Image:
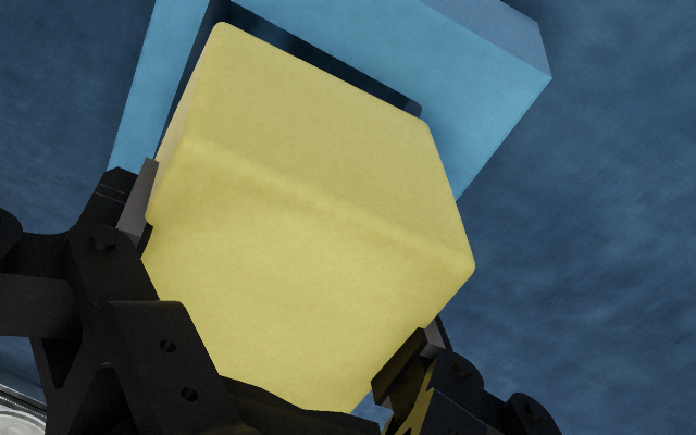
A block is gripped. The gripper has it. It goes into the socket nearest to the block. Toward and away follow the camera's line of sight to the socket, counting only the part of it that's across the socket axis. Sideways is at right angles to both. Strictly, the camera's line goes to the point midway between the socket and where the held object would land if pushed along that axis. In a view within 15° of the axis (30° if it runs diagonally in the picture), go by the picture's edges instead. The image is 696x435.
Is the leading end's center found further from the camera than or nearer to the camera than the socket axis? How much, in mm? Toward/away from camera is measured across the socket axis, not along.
1.2 mm further
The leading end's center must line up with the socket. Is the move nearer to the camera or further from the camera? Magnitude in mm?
1.2 mm nearer
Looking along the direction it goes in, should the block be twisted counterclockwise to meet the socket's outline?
Yes.
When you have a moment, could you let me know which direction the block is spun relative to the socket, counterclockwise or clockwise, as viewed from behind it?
Clockwise
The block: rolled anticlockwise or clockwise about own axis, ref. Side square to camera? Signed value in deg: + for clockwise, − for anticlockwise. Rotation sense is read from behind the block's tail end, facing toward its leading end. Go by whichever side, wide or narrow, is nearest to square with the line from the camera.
21.3
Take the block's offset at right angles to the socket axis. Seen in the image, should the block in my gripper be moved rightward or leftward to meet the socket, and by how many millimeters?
Leftward, 4.0 mm
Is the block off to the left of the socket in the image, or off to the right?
It's off to the right.
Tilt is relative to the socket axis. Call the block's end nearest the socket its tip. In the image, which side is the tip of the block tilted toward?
Left
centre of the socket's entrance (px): [277, 139]
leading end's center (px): [278, 162]
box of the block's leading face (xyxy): [137, 15, 429, 272]
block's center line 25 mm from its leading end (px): [275, 207]
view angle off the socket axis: 32.6 degrees
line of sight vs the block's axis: 31.2 degrees
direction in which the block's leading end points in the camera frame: [-0.05, -0.59, 0.81]
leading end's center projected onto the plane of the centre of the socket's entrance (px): [286, 148]
